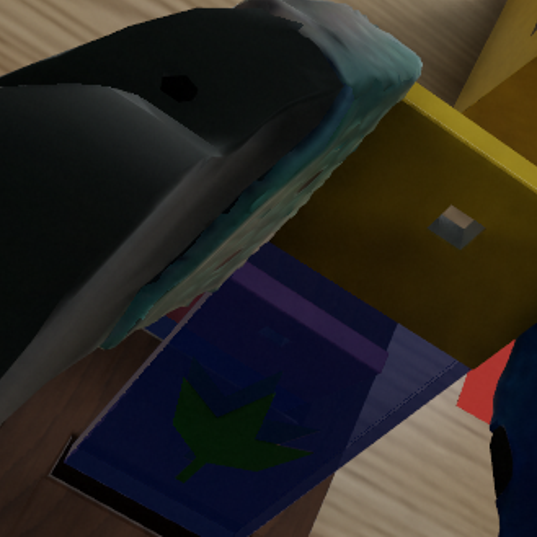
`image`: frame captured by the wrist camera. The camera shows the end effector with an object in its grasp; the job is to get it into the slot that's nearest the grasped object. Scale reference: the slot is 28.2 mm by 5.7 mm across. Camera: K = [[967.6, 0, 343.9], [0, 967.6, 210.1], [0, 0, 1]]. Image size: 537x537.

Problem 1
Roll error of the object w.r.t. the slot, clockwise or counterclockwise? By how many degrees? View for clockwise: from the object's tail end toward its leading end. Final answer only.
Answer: Counterclockwise, 1°
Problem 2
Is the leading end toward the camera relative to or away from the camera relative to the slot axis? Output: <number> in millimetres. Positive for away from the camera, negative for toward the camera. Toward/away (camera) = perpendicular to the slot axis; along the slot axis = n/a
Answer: -0.4
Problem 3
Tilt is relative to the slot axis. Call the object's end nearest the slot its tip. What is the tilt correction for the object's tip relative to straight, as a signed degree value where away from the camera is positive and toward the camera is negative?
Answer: +12°
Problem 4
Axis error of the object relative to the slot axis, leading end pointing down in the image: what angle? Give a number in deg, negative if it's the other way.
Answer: 14
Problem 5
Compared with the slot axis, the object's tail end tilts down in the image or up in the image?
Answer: Up
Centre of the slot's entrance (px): [152, 505]
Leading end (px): [151, 498]
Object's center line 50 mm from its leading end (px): [353, 313]
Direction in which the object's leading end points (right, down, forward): [-0.54, 0.57, 0.62]
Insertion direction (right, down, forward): [-0.46, 0.34, 0.82]
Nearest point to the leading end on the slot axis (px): [156, 504]
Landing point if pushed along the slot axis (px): [147, 500]
